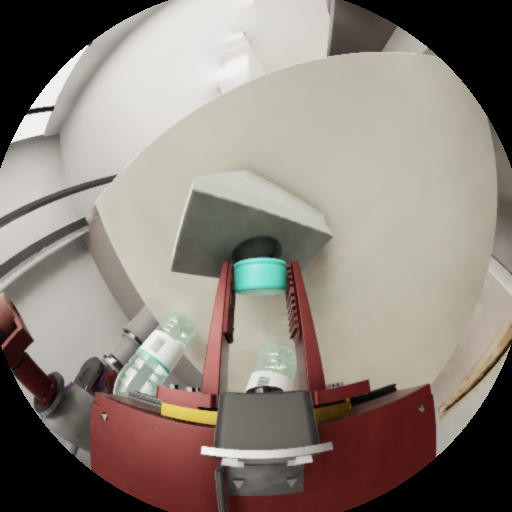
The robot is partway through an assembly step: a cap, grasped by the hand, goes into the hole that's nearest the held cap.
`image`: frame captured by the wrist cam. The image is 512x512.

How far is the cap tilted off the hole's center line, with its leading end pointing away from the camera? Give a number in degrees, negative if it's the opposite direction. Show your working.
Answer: If it were straight, the cap would be seen about 53° from end-on
It's seen about 74° from end-on
Its rear end leans 74 - 53 = 21° away from the camera, so its leading end points toward the camera
Final answer: -21
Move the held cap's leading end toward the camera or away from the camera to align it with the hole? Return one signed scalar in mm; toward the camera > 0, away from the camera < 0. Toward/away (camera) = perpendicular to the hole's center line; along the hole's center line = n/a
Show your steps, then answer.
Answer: Leading end at [260, 265], hole at [257, 255]
Gap along the axis ≈ 9.1 mm
Pushed straight in, it lands at [257, 255]
Its miss has a component of 0.5 px toward the camera
Scale that way ≈ 0.97 px/mm
Offset = 0.5 / 0.97 = 0.5 mm
Final answer: -0.5
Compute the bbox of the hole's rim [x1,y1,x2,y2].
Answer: [230, 235, 282, 272]
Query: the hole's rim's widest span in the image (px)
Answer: 53 px
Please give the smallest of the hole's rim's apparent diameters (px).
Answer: 34 px
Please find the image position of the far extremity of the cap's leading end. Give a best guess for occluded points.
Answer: [264, 271]
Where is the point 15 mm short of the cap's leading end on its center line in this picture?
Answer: [260, 289]
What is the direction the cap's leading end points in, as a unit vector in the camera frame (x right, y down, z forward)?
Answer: [-0.03, -0.95, 0.32]
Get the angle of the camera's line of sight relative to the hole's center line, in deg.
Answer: 50°
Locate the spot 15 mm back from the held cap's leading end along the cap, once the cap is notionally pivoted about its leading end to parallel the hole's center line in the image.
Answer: [265, 285]
